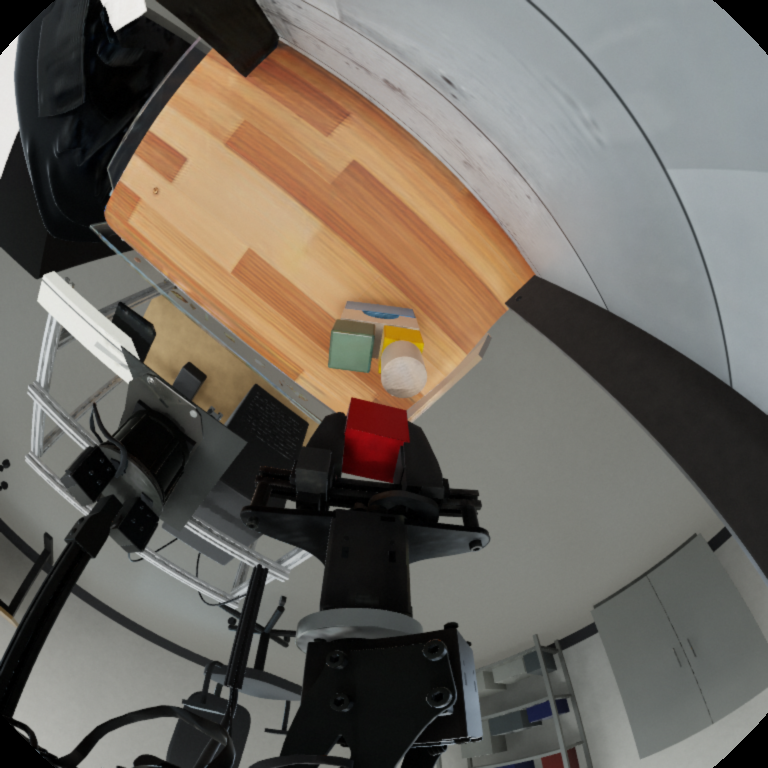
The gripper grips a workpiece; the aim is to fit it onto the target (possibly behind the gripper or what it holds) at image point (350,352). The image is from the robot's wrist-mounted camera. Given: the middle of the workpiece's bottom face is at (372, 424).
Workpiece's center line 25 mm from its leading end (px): (371, 452)
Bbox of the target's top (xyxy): [327, 330, 375, 374]
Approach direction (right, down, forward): [-0.01, -0.46, 0.89]
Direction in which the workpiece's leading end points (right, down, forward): [0.00, -0.46, 0.89]
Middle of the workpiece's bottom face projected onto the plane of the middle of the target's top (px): (374, 376)
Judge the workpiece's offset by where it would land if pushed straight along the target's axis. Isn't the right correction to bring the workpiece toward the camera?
Yes
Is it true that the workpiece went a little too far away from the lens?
Yes
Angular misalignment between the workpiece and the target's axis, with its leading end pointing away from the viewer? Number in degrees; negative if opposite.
0
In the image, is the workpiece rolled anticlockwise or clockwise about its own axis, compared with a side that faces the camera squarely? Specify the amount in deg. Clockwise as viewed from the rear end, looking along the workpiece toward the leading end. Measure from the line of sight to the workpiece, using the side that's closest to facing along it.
Clockwise, 12°
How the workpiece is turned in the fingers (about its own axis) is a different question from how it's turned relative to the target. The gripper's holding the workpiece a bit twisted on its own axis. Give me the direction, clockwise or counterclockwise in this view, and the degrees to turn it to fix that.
Counterclockwise, 7°
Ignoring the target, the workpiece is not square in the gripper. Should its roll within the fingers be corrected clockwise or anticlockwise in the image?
Anticlockwise
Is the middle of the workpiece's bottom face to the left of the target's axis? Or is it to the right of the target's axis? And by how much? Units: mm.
Right, 18.3 mm
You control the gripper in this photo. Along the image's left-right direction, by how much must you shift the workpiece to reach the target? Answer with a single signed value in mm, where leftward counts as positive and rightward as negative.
+18.3 mm
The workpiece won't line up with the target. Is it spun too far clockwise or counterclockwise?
It's spun 7° too far clockwise.
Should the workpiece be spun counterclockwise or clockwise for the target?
Counterclockwise
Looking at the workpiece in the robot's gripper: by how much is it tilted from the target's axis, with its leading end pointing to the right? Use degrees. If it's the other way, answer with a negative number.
1
